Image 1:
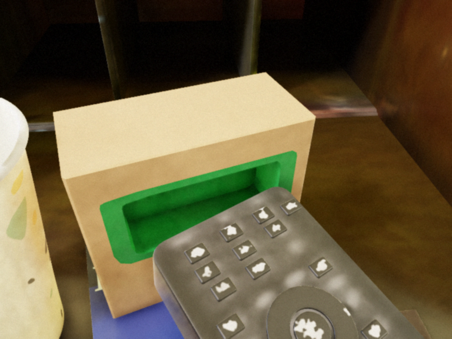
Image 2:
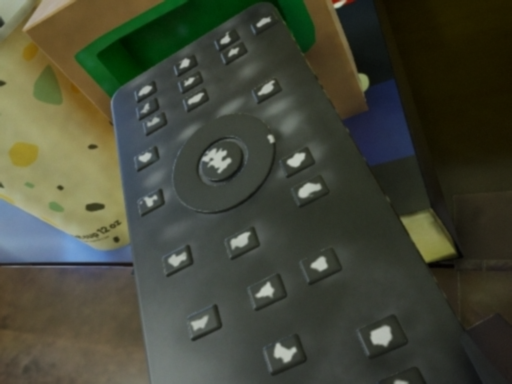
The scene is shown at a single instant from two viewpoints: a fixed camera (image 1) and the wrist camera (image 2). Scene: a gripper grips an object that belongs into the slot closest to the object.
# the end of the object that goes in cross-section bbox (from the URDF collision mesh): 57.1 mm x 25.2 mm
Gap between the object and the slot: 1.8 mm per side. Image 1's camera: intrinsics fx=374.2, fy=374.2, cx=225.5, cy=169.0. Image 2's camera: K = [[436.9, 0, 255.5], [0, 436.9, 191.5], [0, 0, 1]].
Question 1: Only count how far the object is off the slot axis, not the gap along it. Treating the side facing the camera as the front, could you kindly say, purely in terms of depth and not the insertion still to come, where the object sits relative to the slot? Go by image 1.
Behind it
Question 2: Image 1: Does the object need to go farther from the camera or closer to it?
Closer to the camera, by 5 mm.
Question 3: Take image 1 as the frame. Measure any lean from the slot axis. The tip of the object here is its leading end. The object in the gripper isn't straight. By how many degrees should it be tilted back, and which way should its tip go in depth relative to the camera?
14.5°, tip away from the camera
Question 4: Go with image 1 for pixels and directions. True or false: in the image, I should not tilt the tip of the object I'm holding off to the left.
True
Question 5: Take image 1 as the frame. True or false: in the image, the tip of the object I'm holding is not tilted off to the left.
False
